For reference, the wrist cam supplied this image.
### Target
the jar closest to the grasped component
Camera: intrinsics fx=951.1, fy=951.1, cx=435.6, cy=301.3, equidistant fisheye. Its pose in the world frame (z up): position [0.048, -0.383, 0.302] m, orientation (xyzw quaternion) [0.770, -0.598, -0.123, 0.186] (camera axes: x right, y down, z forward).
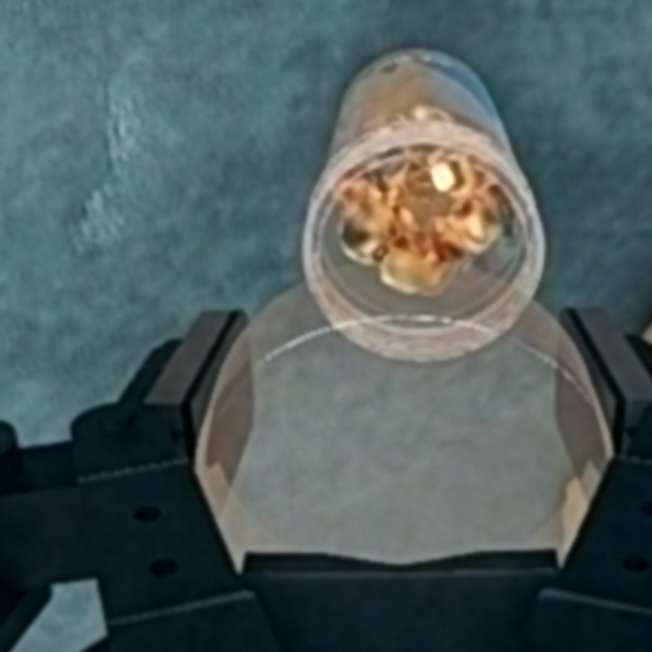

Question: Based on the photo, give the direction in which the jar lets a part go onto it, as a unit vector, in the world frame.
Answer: [0.00, 0.00, -1.00]

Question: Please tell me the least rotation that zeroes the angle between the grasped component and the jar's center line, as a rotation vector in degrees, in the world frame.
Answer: [0, 0, 0]

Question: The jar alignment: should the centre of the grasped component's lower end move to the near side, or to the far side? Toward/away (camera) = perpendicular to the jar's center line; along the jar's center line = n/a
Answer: far side

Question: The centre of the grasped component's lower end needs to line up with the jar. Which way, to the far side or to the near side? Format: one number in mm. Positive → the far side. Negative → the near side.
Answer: 9

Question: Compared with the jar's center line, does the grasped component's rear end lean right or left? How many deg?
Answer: 0°

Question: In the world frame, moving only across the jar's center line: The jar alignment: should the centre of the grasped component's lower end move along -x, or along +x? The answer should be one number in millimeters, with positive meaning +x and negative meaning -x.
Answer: -8
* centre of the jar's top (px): x=423, y=255
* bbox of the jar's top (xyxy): [302, 137, 544, 361]
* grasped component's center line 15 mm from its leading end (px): x=405, y=501
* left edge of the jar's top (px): x=302, y=259
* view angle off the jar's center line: 23°
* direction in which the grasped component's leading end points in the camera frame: [-0.04, -0.44, 0.90]
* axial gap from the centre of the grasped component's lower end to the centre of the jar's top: 86 mm
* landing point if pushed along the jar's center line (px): x=403, y=218
